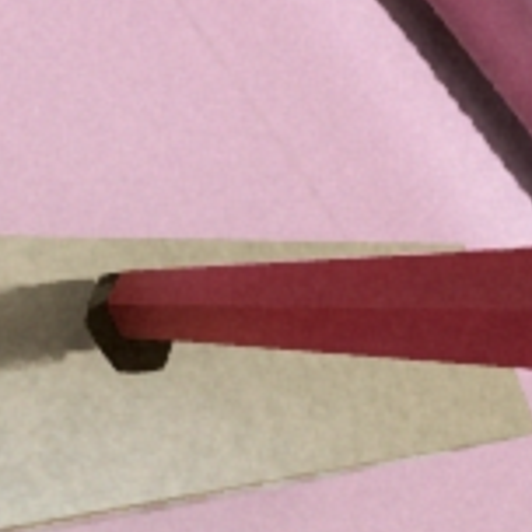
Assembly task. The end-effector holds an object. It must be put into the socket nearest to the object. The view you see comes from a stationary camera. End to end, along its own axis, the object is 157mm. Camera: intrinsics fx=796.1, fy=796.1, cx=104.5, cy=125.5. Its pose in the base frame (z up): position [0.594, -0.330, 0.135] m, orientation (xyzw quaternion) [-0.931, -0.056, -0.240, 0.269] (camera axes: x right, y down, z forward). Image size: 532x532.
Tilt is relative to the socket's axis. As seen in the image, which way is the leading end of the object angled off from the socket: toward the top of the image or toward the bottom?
top

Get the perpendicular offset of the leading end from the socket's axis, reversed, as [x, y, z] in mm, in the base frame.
[0.1, -1.6, 0.0]

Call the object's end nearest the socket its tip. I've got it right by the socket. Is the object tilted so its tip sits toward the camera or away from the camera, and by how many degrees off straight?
Tip away from the camera, 8°

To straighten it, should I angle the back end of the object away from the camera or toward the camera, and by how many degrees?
Away from the camera, 8 degrees

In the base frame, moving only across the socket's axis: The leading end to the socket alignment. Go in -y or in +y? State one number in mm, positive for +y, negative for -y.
-1.6

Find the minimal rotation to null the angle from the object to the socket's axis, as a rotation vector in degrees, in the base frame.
[-18, -2, 0]

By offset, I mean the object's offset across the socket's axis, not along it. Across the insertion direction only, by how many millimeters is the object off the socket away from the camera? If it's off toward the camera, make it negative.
+0.8 mm

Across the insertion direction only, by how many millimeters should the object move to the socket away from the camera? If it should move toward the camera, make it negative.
-0.8 mm

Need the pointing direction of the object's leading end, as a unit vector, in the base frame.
[-0.04, 0.30, -0.95]
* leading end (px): (138, 303)
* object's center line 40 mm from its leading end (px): (425, 306)
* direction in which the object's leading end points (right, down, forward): [-0.50, 0.18, 0.85]
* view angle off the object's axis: 32°
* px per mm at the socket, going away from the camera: 7.0
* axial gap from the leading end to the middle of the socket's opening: 1.8 mm
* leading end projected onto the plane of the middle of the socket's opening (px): (130, 308)
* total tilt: 18°
